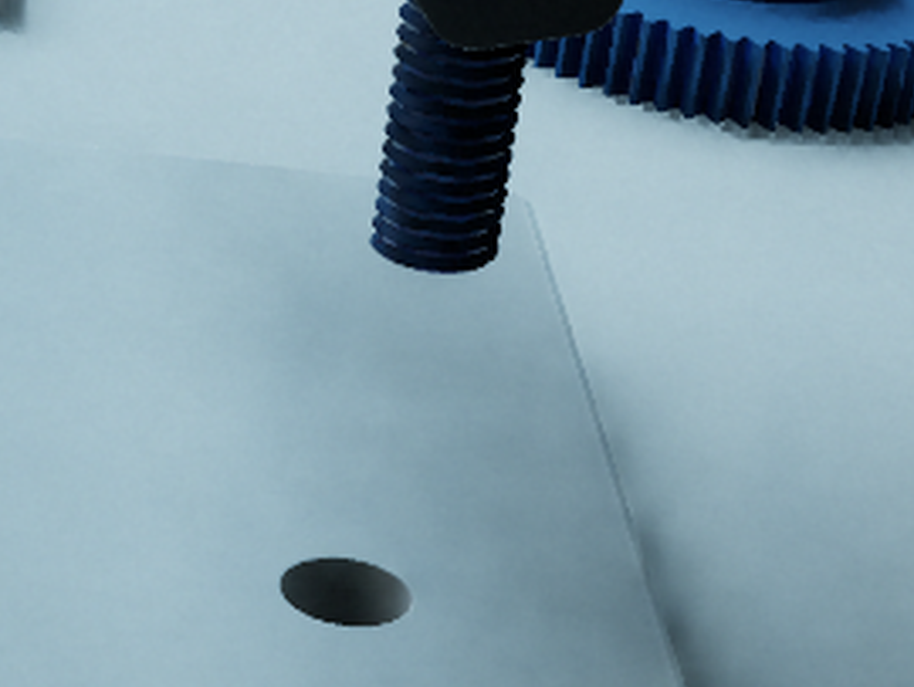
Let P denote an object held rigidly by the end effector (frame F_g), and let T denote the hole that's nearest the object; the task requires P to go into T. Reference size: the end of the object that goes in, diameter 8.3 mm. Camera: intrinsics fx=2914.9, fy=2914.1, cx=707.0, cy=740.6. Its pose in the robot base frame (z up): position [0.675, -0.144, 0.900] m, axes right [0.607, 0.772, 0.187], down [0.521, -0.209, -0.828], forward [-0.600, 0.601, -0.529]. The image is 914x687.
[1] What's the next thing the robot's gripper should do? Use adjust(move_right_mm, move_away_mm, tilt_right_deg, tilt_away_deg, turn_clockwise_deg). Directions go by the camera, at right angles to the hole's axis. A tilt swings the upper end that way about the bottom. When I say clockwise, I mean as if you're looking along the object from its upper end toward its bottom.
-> adjust(-2.5, -0.7, 1, 0, 0)

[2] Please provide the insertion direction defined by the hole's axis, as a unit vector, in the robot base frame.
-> [0.00, 0.00, -1.00]

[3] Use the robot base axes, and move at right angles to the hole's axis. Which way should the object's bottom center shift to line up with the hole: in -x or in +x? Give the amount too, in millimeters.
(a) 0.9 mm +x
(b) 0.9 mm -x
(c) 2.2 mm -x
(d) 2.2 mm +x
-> b

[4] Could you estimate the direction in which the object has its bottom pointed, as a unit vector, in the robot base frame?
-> [0.01, 0.01, -1.00]

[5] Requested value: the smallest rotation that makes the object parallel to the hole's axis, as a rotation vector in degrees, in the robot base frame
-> [-1, 0, 0]

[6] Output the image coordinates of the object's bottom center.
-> (434, 248)

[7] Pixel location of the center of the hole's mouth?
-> (346, 590)

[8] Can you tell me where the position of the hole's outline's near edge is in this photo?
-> (341, 623)

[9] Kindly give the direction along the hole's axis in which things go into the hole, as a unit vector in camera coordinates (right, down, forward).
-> [-0.19, 0.83, 0.53]

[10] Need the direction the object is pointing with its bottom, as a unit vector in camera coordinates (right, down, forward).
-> [-0.18, 0.83, 0.53]

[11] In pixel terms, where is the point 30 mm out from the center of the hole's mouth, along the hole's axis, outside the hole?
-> (403, 189)

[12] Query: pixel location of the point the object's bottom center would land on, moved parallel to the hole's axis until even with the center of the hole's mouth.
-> (382, 590)

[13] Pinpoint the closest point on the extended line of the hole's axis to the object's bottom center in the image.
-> (395, 246)

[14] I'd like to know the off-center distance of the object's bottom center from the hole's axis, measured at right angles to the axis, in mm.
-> 2.6
